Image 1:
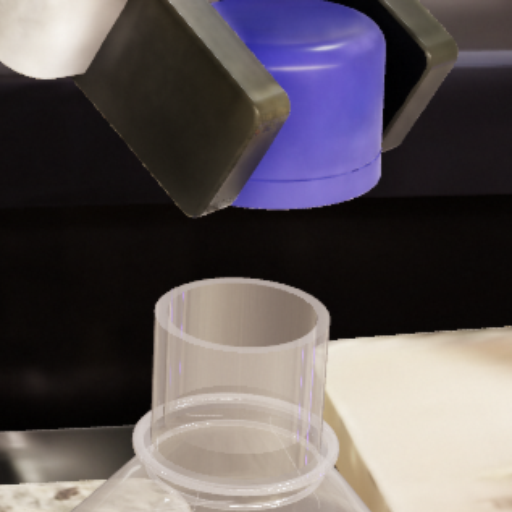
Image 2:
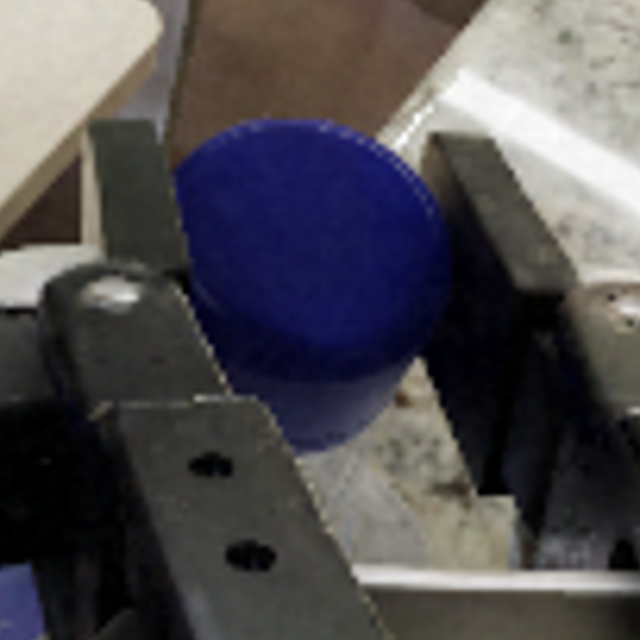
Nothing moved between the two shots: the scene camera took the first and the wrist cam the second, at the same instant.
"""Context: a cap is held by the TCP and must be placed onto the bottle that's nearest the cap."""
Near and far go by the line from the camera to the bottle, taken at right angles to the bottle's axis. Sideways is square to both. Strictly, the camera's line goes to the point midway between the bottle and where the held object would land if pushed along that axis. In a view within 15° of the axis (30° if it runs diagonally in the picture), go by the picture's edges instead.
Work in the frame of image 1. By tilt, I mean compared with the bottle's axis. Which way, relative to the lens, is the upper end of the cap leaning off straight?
Away from the lens
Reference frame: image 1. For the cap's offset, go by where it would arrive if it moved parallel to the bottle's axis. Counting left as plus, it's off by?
-3.3 mm
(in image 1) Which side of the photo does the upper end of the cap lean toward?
The left.
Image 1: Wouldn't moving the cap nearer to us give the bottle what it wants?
Yes
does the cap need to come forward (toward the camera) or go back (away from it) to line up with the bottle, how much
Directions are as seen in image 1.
forward, 1.9 mm
